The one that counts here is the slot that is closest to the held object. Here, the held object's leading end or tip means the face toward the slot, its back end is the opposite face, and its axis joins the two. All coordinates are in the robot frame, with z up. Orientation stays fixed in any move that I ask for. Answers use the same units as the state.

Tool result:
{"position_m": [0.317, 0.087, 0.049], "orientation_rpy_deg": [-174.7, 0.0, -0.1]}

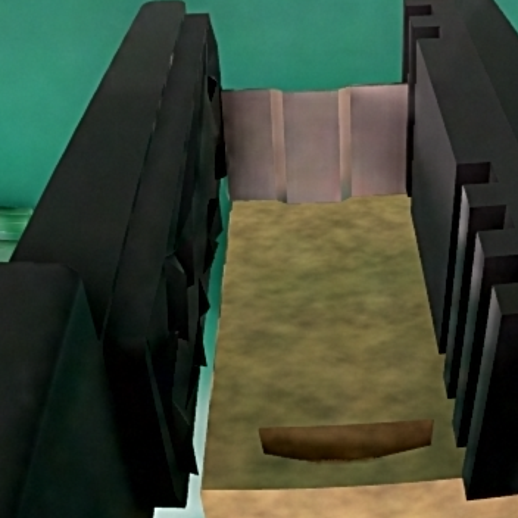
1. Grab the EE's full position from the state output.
[0.317, 0.087, 0.049]

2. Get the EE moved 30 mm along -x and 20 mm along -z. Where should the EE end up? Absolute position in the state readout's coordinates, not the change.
[0.287, 0.087, 0.029]
